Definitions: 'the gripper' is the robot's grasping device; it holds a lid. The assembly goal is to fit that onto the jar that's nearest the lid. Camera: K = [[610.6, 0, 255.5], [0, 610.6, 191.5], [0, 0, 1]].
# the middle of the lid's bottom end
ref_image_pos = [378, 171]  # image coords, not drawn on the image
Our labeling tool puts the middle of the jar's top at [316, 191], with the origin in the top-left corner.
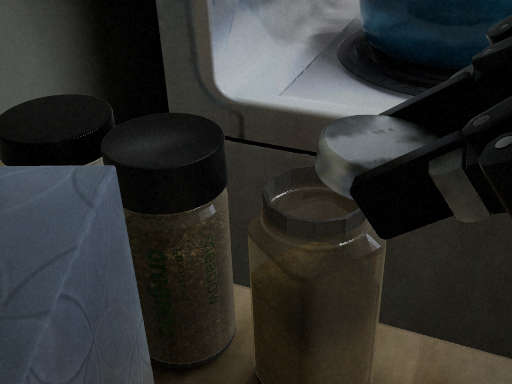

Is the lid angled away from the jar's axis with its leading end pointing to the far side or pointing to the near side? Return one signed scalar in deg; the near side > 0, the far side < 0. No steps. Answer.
0
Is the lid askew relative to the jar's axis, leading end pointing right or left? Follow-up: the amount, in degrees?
5° left
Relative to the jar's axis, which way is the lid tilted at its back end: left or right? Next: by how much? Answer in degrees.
5° right
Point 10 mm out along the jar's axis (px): [317, 166]
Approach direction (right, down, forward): [0.02, 0.85, 0.53]
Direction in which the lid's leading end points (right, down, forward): [-0.06, 0.83, 0.55]
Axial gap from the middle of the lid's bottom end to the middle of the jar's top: 8 mm
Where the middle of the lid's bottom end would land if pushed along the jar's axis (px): [376, 191]
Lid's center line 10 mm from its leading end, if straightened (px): [380, 145]
